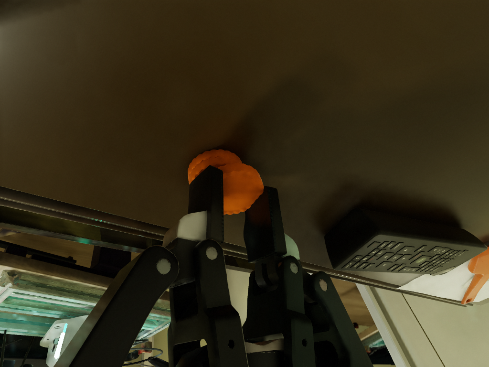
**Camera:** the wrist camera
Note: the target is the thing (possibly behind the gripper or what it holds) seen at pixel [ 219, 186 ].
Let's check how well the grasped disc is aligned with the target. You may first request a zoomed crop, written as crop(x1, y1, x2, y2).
crop(180, 110, 340, 270)
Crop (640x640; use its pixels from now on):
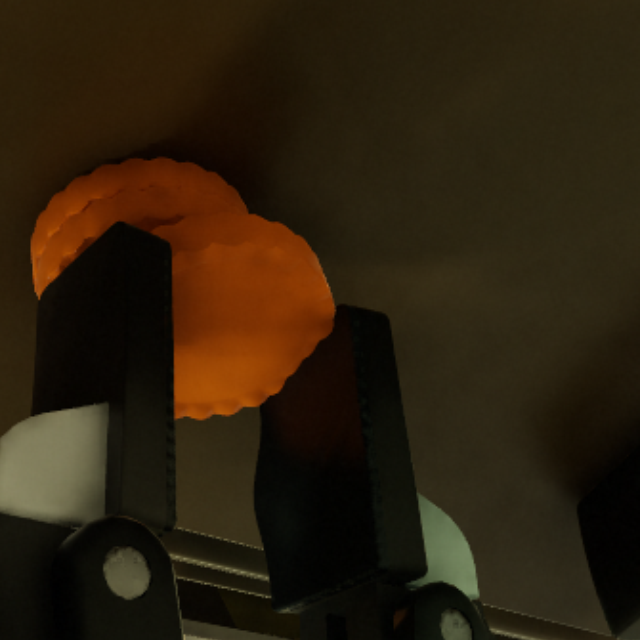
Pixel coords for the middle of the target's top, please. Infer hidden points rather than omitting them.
(158, 305)
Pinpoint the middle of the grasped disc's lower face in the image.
(206, 303)
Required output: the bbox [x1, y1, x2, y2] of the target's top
[40, 218, 272, 381]
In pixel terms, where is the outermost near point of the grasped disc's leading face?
(189, 214)
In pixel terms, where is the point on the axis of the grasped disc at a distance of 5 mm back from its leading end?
(213, 330)
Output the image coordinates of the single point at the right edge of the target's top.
(273, 281)
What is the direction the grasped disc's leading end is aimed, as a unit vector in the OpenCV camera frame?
[-0.22, -0.68, 0.70]
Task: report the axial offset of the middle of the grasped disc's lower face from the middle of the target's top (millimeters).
3.8
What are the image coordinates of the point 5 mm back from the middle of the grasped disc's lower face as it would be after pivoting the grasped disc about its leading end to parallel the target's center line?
(212, 331)
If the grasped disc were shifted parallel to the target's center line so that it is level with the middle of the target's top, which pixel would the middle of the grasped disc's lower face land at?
(201, 283)
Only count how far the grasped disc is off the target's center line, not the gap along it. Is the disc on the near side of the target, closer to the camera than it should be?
Yes
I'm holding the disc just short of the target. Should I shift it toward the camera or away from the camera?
I should shift it away from the camera.
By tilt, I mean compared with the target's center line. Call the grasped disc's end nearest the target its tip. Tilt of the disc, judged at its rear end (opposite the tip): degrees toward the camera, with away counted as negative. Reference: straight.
2°
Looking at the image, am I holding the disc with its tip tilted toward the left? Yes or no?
Yes
